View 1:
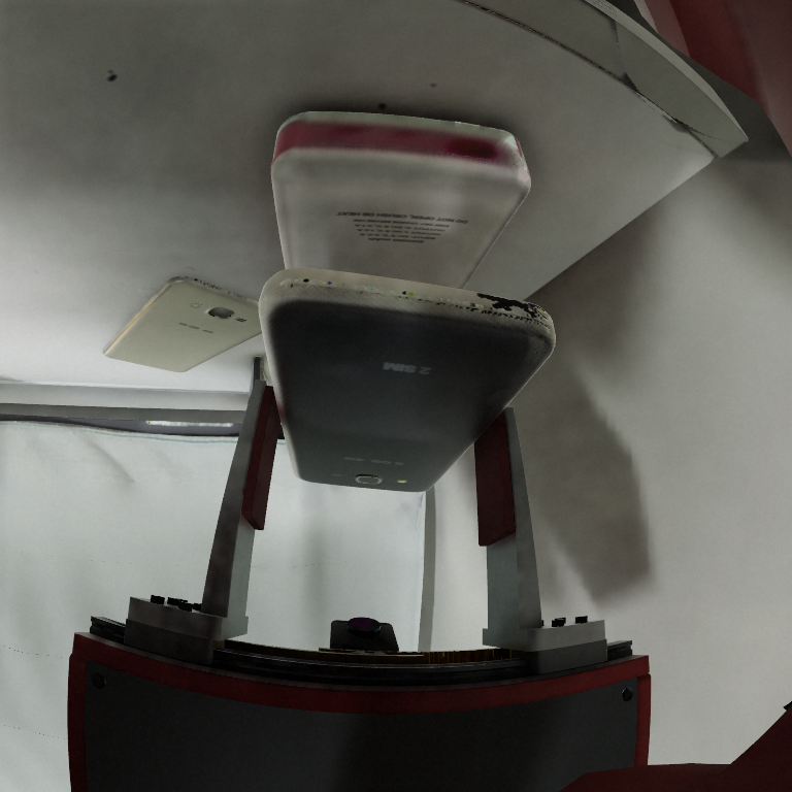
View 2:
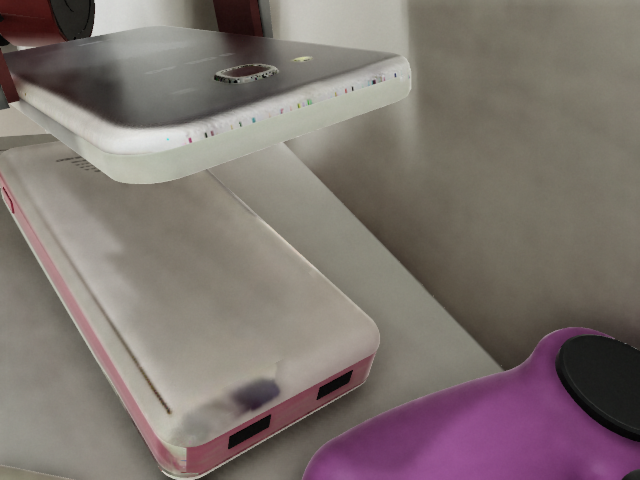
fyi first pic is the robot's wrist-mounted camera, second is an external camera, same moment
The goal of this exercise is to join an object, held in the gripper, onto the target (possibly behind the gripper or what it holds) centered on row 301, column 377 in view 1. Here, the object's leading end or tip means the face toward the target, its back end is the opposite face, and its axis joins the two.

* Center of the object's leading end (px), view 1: [379, 417]
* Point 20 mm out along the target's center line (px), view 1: [379, 347]
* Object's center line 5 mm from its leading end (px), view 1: [378, 429]
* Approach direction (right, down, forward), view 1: [-0.05, -0.97, 0.22]
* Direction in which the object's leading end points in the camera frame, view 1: [0.04, -0.88, 0.48]
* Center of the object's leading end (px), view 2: [157, 87]
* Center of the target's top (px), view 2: [167, 226]
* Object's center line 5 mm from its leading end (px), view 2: [152, 70]
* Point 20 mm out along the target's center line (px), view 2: [167, 176]
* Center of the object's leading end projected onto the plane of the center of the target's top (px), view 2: [159, 222]
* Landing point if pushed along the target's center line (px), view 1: [374, 298]

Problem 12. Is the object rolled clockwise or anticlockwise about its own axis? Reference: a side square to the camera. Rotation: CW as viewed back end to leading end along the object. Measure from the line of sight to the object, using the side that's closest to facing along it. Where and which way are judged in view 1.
Clockwise

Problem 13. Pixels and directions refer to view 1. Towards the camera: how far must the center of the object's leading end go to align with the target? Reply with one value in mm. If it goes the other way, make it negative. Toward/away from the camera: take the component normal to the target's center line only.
-3.2

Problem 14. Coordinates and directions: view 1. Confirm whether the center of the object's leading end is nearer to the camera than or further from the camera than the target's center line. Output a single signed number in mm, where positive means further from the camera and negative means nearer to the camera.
-3.2

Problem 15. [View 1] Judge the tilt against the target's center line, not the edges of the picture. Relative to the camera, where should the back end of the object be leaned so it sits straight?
Away from the camera

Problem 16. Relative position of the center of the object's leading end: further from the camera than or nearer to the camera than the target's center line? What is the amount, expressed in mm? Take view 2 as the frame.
Further, 2.1 mm

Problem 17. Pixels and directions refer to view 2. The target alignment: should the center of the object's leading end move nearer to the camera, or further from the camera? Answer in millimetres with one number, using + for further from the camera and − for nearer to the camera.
-2.1
